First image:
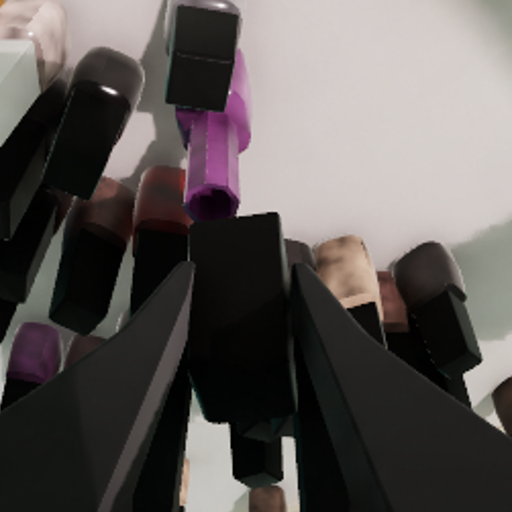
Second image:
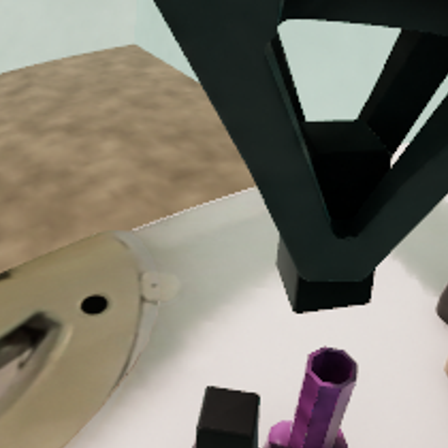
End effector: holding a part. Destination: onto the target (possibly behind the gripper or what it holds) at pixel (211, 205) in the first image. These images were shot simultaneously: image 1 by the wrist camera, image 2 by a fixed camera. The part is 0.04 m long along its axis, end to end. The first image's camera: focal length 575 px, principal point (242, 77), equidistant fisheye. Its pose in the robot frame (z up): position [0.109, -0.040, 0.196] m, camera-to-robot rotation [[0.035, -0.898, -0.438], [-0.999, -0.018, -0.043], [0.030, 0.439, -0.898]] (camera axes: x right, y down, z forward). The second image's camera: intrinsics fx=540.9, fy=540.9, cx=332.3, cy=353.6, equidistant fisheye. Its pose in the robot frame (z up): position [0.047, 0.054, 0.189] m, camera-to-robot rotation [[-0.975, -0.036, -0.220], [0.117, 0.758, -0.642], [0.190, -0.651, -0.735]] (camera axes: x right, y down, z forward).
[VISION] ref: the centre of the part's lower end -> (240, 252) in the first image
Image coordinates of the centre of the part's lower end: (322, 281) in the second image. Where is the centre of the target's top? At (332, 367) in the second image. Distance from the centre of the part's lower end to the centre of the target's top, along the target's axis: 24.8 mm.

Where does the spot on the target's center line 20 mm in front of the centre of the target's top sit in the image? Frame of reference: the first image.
(209, 258)
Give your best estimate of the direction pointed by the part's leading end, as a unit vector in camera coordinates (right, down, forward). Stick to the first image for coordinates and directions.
[-0.02, -0.36, 0.93]
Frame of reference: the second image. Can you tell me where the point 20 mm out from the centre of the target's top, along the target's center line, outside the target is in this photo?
(347, 315)
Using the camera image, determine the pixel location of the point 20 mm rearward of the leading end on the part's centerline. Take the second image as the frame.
(331, 215)
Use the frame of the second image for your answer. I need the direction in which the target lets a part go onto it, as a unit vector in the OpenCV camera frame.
[-0.19, 0.65, 0.73]
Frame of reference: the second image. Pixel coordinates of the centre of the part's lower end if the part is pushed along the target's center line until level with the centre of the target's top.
(306, 347)
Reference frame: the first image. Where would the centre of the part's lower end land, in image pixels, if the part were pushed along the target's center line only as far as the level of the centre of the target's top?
(237, 185)
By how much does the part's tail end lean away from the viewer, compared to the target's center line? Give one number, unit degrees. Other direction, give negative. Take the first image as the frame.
-5
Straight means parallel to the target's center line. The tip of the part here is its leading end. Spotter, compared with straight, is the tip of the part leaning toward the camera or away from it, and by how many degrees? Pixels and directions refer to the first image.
Away from the camera, 5°
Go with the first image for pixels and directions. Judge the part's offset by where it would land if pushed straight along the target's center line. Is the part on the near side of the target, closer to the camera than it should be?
Yes
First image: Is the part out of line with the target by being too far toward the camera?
Yes
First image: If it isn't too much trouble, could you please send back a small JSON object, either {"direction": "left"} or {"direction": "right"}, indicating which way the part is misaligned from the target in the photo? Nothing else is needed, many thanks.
{"direction": "right"}
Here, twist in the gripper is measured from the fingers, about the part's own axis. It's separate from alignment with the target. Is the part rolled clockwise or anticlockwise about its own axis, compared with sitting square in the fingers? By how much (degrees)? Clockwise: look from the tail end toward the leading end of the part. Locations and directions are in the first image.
10° anticlockwise
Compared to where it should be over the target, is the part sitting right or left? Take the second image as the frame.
left
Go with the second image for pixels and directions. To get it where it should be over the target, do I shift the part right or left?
right
